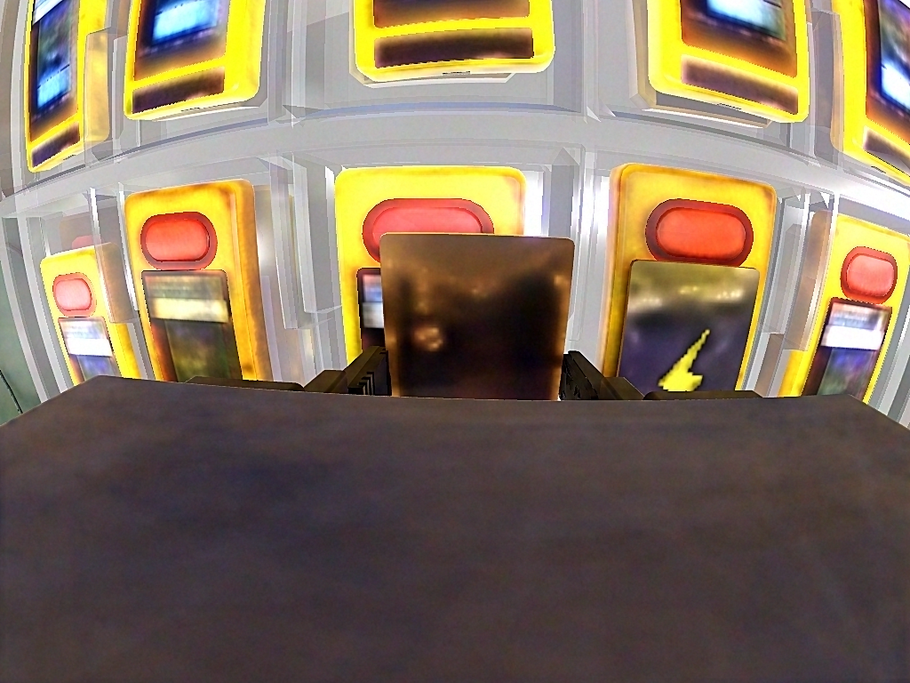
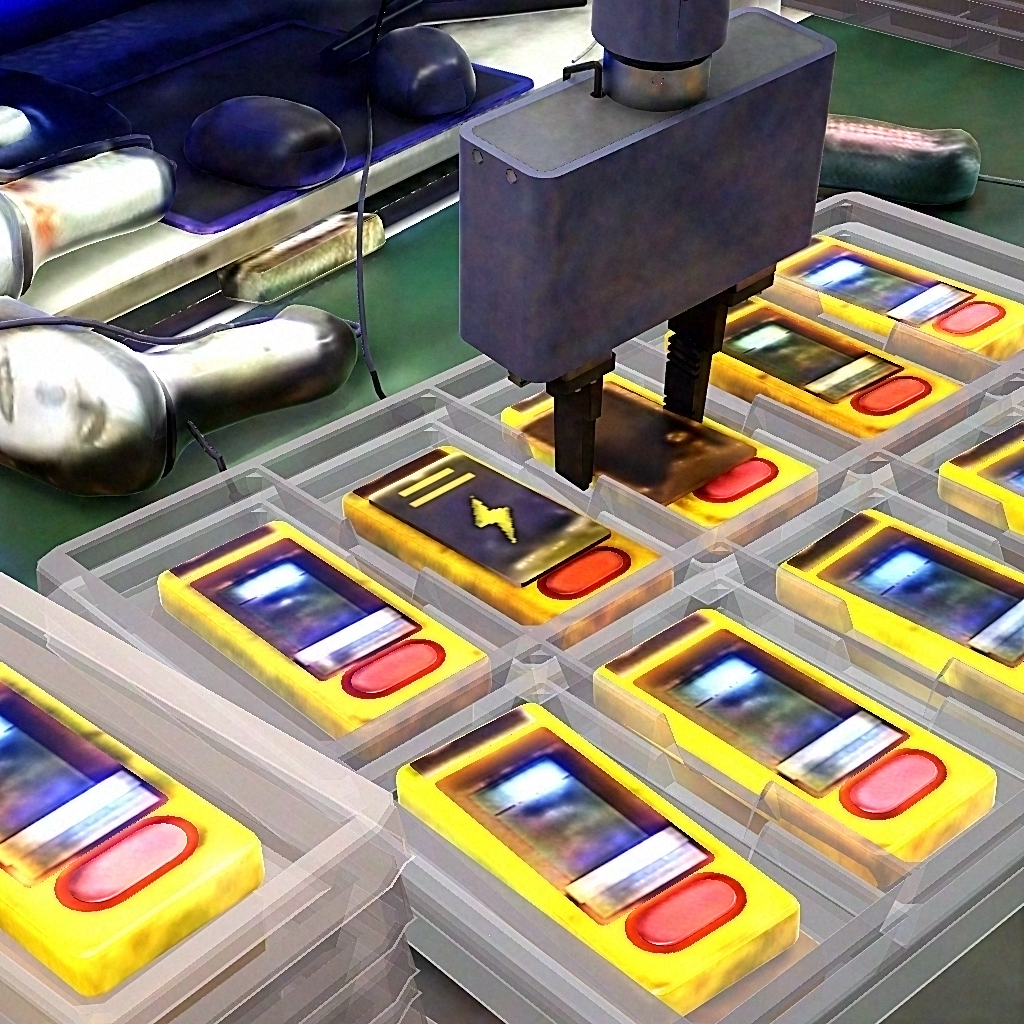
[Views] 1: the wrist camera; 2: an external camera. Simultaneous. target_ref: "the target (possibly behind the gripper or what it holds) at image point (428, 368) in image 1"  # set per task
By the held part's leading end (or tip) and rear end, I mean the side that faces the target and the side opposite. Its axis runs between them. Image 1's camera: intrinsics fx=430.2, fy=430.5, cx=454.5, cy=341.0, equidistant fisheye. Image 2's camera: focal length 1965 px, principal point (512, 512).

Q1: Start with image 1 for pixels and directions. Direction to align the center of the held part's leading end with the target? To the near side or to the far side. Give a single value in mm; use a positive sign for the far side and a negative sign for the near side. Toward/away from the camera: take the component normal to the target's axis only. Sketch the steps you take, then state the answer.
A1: Image 1: leading end at (473, 371), target at (428, 368)
Image 2: leading end at (631, 443), target at (654, 439)
Let g be the gap along the axis, d the offset away from image 1's camera, and s the offset to the right in image 1
s ≈ 14.4 mm
In image 1 it looks -3.5 mm out along the axis: 0.47 g + 0.88 d - 0.09 s = -3.5
In image 2 it looks -1.7 mm out along the axis: 0.86 g + 0.42 d - 0.28 s = -1.7
Solving: g = 5.3 mm, d = -5.3 mm
Answer: 5.3
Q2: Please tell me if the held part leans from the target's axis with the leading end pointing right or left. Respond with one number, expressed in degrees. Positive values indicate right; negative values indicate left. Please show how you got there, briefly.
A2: Leading end at (473, 371)
10 mm back along its center line: (472, 387)
If it were straight, that would be at (472, 387)
The difference has a component of 0.7 px right
At about 3.39 px/mm, that's 0.7 / 3.39 = 0.2 mm
Its rear end leans asin(0.2 / 10) = 1° that way, so its leading end points left
Answer: -1
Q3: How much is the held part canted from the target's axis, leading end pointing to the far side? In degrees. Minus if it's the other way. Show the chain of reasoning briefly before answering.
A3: If it were straight, the held part would be seen about 27° from end-on
It's seen about 29° from end-on
Its rear end leans 29 - 27 = 2° to the far side, so its leading end points to the near side
Answer: -2
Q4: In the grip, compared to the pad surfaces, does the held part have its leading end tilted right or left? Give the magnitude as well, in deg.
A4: Unclear from this view: probably between 17° left and 20° right. I'd look again from closer, or from another side.
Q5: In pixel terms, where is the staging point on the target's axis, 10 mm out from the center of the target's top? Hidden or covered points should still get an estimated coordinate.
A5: (424, 383)
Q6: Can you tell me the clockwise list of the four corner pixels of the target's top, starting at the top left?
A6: (331, 170), (527, 168), (503, 512), (364, 501)
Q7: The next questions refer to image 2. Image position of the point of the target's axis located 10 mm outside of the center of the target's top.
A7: (654, 417)
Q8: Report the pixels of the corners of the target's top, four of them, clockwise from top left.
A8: (496, 410), (596, 363), (823, 469), (721, 527)
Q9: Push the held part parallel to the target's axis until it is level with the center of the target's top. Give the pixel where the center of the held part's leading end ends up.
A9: (632, 455)
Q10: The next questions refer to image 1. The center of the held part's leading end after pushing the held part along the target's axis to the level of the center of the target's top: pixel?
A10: (474, 364)
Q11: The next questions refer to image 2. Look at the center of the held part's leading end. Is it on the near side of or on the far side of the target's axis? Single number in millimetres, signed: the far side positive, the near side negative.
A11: -12.4
